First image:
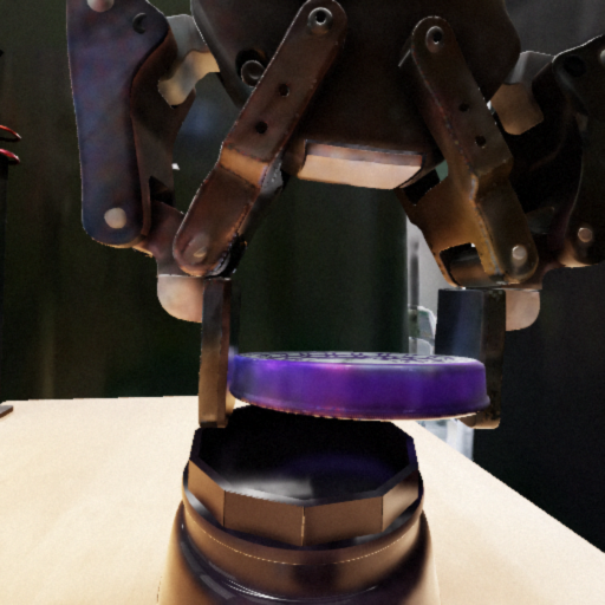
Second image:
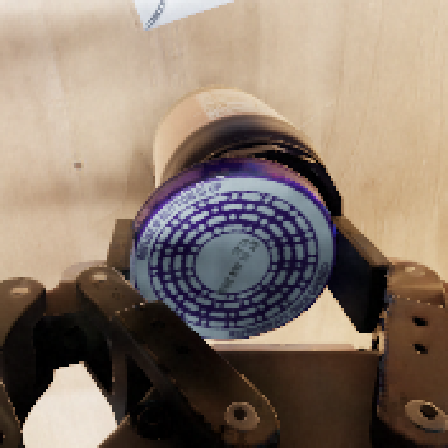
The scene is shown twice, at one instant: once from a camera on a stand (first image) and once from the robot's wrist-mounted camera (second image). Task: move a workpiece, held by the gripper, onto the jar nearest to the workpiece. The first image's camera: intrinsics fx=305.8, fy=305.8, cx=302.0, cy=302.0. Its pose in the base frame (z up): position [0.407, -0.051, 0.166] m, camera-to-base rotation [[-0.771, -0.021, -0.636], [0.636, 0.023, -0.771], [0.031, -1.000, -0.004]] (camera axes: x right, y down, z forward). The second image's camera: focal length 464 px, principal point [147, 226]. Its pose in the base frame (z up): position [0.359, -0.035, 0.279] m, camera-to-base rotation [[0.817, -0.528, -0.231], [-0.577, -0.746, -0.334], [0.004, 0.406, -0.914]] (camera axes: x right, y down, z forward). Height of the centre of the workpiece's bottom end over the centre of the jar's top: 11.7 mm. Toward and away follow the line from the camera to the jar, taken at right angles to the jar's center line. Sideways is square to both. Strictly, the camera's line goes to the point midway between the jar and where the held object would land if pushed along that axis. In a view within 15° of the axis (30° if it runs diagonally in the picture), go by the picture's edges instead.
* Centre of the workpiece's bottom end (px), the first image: [350, 390]
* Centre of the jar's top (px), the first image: [303, 433]
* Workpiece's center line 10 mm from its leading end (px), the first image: [351, 354]
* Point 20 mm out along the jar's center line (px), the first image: [306, 360]
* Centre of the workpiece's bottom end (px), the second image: [228, 249]
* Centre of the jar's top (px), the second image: [260, 232]
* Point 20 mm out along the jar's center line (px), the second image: [274, 258]
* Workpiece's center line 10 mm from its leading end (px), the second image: [233, 267]
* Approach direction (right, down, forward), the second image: [0.00, -0.41, 0.91]
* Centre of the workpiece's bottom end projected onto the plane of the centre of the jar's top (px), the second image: [223, 234]
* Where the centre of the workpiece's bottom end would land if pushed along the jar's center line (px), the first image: [349, 431]
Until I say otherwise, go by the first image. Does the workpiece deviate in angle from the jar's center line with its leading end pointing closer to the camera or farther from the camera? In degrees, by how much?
Closer, 7 degrees
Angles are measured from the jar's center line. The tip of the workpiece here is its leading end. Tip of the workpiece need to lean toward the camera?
No
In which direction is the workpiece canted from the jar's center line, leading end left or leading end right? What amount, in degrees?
Right, 1 degree
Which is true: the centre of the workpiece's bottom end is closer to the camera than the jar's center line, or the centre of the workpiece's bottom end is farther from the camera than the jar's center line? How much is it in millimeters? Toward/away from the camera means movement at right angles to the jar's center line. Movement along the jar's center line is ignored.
Farther, 3.2 mm
